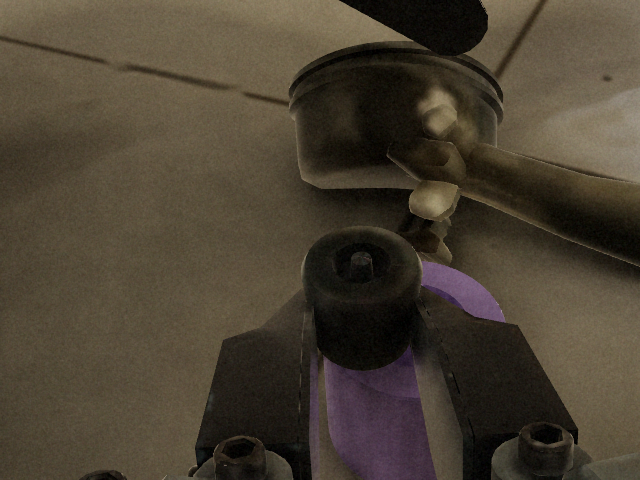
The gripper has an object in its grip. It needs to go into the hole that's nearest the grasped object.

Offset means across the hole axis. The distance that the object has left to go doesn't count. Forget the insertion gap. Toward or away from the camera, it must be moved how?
Away from the camera

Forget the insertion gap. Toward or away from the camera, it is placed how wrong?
Too much toward the camera

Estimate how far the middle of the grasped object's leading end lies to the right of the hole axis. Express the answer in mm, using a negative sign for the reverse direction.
-9.8

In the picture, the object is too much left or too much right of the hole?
Too much left

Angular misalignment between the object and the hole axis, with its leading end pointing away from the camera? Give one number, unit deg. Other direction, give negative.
0

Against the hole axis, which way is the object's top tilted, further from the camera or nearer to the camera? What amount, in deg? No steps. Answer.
0°

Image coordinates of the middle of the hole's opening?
[413, 322]

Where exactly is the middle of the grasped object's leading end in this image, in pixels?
[362, 336]

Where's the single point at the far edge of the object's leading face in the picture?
[364, 301]

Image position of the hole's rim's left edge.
[357, 321]

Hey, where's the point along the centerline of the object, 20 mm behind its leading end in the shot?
[361, 257]

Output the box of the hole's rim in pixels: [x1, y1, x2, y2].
[357, 283, 469, 367]

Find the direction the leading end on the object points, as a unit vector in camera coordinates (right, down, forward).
[0.05, 0.75, 0.66]

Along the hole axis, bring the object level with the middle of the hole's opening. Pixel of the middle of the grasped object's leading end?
[363, 381]

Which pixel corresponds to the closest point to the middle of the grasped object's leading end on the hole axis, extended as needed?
[415, 277]
